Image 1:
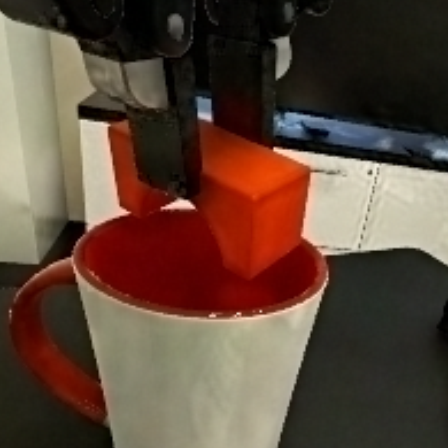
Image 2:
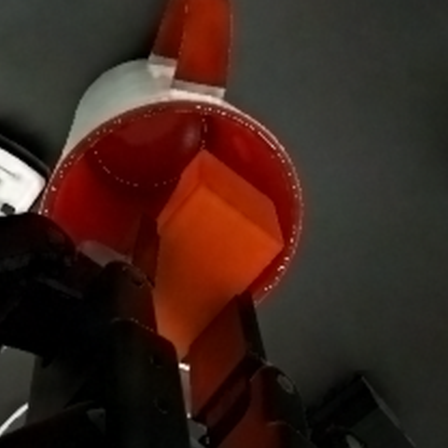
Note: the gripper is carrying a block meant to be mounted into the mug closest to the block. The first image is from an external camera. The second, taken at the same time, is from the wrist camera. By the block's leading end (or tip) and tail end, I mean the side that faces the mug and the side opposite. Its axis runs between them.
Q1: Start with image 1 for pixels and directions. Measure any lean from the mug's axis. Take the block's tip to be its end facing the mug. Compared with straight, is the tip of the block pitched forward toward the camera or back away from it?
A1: The tip is pitched back away from the camera.
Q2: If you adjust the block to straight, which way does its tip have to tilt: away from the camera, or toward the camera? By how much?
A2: Toward the camera, 11 degrees
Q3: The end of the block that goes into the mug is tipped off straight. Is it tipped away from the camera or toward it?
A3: away
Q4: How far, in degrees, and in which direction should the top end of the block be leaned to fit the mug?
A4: 3° to the right
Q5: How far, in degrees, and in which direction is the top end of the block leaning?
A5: 3° to the left
